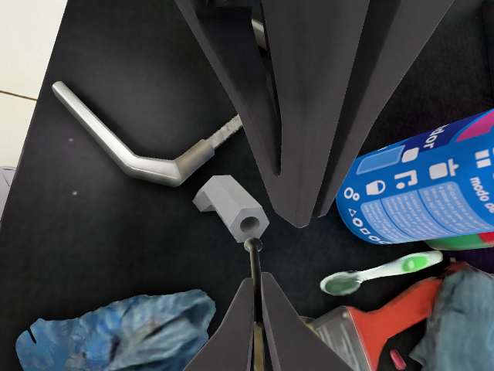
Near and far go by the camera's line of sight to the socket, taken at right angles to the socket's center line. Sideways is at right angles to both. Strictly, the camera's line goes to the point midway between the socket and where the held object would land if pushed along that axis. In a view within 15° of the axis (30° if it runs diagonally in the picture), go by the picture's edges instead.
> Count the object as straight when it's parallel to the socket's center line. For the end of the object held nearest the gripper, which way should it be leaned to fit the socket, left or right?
right

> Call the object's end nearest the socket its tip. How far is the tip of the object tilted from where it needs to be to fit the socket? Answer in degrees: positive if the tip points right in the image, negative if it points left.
+17°

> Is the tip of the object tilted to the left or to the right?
The tip is tilted to the right.

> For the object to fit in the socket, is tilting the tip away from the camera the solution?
No

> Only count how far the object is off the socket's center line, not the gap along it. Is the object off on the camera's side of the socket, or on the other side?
the other side
